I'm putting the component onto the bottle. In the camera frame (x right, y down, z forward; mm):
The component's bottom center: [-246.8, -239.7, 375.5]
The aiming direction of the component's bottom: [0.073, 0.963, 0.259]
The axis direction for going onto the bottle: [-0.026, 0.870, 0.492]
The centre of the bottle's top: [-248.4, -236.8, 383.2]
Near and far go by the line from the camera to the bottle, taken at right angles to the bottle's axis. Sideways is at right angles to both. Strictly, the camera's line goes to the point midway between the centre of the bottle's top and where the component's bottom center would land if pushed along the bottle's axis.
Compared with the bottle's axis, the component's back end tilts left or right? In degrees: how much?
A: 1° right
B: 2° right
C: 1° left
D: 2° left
B

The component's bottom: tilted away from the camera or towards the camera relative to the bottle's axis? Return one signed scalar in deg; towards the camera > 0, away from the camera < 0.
15

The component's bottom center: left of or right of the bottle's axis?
left

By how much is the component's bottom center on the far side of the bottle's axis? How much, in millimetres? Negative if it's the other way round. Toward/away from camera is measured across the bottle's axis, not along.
-5.3
